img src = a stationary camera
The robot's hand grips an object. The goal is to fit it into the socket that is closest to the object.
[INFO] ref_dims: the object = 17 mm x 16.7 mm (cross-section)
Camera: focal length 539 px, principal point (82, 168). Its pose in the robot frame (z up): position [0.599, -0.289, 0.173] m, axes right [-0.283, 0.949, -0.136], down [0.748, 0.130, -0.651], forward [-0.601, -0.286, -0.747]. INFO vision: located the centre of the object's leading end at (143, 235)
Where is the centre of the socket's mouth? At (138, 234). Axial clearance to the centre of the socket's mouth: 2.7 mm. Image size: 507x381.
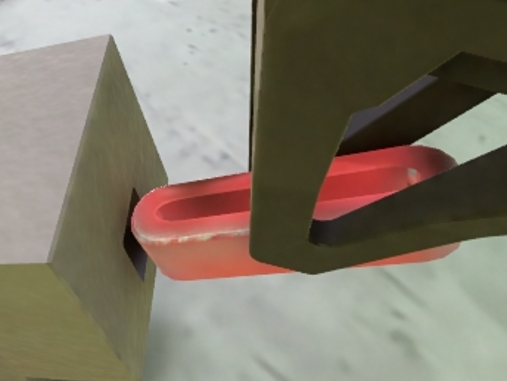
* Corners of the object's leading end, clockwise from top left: (132, 200), (158, 237), (154, 270), (127, 234)
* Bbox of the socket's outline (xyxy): [122, 185, 152, 283]
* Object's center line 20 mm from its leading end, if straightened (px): (226, 232)
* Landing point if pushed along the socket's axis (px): (133, 236)
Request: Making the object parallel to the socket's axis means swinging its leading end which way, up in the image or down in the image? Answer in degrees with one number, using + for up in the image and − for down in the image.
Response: 4.6
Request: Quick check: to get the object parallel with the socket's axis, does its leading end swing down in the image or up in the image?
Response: Up
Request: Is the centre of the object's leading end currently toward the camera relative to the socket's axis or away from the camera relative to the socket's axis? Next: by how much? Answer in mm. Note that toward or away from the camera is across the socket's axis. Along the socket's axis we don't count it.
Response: 4 mm toward
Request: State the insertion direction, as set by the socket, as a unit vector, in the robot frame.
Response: [0.08, -0.97, -0.23]
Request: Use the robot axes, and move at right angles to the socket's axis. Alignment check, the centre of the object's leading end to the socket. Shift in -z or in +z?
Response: -z
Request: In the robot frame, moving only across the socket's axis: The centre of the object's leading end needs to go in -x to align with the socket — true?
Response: Yes
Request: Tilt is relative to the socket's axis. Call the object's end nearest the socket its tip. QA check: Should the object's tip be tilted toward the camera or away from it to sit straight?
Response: The tip should be tilted 5.0° toward the camera.
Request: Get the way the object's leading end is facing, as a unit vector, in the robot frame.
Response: [0.09, -0.93, -0.34]
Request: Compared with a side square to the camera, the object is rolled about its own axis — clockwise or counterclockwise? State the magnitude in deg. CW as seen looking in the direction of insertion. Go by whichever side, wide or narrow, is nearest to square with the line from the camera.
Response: 35.0° clockwise
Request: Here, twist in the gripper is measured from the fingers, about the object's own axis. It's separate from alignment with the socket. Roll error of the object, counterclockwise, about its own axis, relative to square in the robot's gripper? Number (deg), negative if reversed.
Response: 1.1
